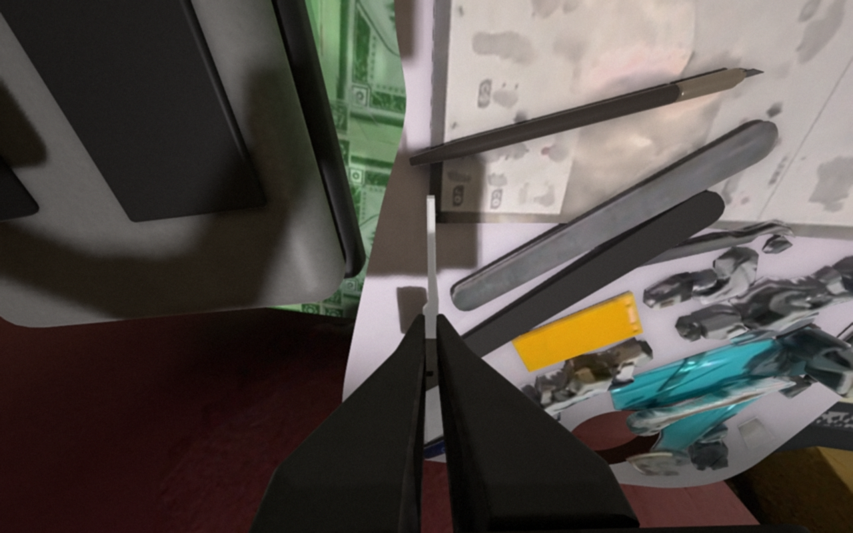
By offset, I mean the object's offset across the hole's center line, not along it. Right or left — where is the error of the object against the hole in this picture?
Right

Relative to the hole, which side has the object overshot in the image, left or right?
Right

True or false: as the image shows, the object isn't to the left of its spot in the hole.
True

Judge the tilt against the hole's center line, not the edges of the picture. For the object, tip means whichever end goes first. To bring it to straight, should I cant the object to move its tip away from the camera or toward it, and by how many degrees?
Tip toward the camera, 19°

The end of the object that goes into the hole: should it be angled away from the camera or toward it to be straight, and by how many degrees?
Toward the camera, 19°

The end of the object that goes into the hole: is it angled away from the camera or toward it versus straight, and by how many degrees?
Away from the camera, 19°
